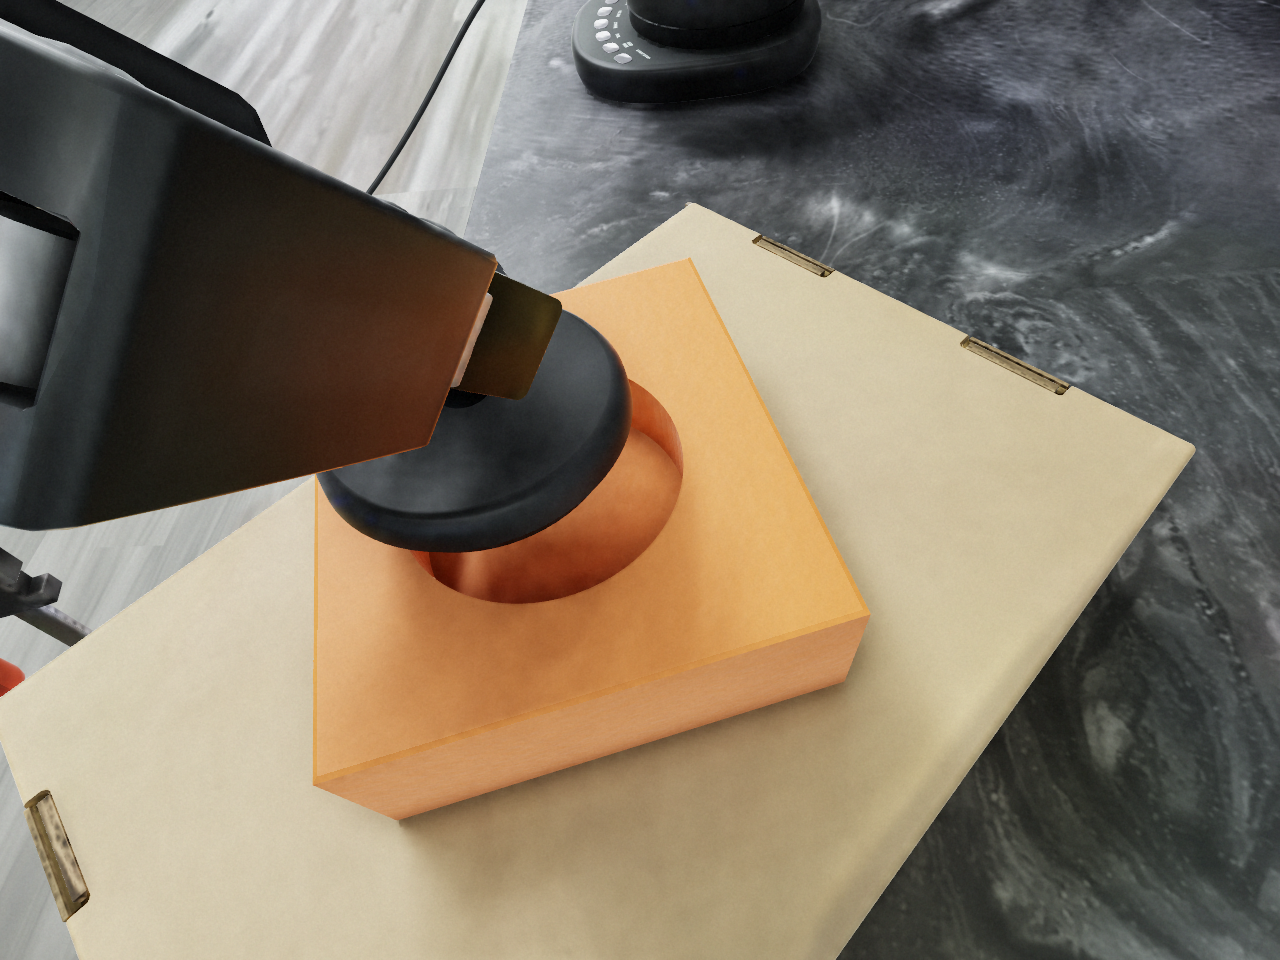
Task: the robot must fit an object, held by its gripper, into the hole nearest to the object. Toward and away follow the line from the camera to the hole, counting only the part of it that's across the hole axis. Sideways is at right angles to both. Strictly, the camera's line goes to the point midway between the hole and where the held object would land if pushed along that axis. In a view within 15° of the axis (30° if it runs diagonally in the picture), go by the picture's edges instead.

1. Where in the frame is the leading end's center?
[484, 437]
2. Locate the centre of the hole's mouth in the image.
[538, 469]
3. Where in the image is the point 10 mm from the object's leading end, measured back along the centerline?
[472, 409]
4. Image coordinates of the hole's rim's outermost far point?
[495, 376]
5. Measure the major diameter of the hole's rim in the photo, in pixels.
294 px
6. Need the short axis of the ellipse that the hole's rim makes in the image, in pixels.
230 px
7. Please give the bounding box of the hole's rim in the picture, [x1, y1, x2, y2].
[396, 363, 683, 603]
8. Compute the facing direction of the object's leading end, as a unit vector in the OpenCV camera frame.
[0.09, 0.61, 0.78]
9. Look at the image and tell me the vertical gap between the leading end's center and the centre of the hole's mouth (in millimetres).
15 mm
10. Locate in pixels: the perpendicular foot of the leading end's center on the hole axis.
[525, 435]
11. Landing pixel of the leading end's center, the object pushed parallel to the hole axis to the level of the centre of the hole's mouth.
[500, 471]
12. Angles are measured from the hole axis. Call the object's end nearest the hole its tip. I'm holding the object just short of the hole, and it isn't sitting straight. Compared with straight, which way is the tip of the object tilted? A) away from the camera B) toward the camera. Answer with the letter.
B
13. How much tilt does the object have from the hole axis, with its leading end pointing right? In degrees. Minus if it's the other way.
-2.4
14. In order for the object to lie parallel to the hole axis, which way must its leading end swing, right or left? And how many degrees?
Right, 2.4°
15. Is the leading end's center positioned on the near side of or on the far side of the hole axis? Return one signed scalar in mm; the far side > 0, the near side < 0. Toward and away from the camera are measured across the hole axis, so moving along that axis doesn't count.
5
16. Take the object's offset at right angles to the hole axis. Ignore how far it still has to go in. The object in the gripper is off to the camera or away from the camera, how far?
Away from the camera, 5 mm.
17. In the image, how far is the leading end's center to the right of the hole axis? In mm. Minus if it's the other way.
-9
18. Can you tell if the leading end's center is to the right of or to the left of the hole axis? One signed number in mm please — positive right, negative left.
-9
